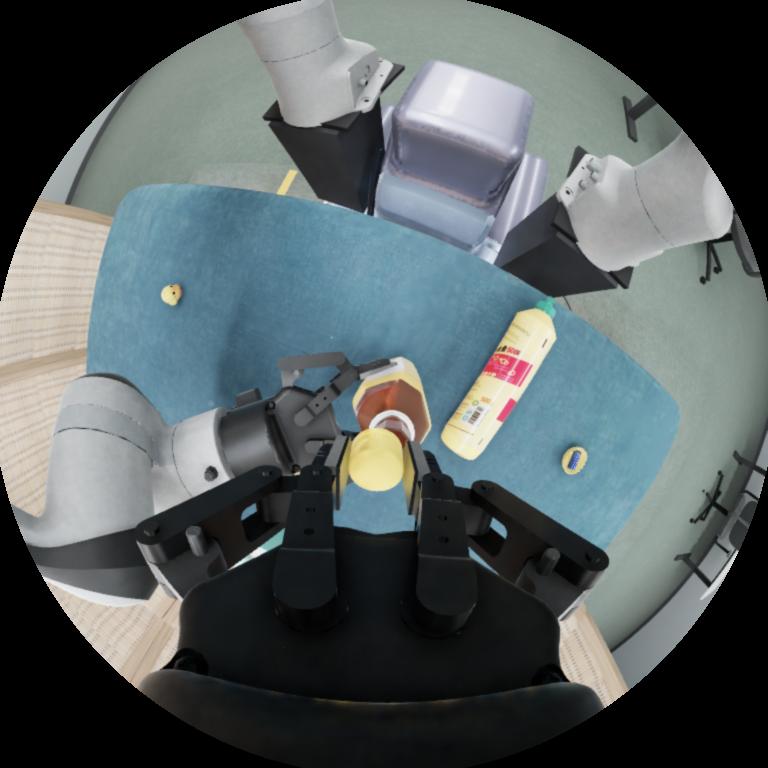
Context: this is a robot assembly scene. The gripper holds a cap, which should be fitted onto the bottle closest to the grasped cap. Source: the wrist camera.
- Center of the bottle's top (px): (390, 446)
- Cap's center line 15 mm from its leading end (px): (377, 466)
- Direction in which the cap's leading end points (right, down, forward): [0.00, -0.38, 0.92]
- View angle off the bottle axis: 25 degrees
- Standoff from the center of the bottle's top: 3.9 mm
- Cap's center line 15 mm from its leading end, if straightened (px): (375, 462)
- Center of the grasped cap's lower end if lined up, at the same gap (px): (390, 449)
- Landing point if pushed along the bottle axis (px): (378, 446)

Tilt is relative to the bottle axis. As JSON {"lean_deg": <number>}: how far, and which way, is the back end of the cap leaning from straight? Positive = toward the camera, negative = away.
{"lean_deg": -10}

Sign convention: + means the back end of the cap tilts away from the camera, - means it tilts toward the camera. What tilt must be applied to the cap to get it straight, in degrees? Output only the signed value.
-10

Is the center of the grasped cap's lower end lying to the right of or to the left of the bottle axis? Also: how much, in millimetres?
Left, 7.2 mm

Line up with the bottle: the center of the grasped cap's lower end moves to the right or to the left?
Right

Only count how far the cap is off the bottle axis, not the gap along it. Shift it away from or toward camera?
Toward

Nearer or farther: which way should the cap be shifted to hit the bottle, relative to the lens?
Nearer

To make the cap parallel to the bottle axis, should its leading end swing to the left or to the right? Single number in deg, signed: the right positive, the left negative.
+4
